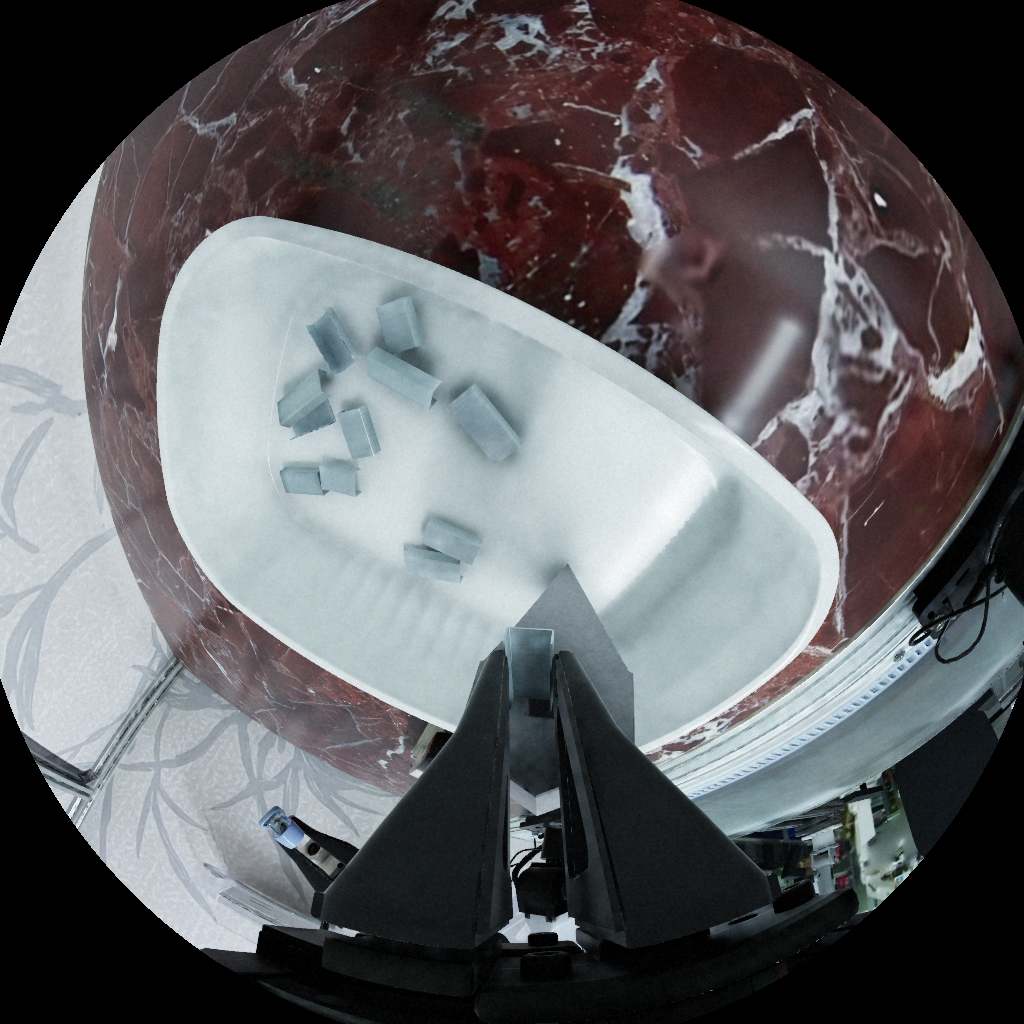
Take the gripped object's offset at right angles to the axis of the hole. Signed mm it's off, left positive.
6 mm

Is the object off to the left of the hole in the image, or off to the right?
It's off to the left.

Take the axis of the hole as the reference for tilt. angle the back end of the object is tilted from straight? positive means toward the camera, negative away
-9.7°

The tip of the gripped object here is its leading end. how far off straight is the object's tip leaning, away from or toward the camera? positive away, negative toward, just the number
-9.7°

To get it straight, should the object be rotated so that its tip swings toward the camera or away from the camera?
Away from the camera

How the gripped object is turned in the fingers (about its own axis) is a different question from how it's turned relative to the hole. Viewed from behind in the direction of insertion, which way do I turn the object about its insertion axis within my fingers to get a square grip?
Anticlockwise

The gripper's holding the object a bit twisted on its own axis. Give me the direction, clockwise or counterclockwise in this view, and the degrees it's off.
Clockwise, 10.4°
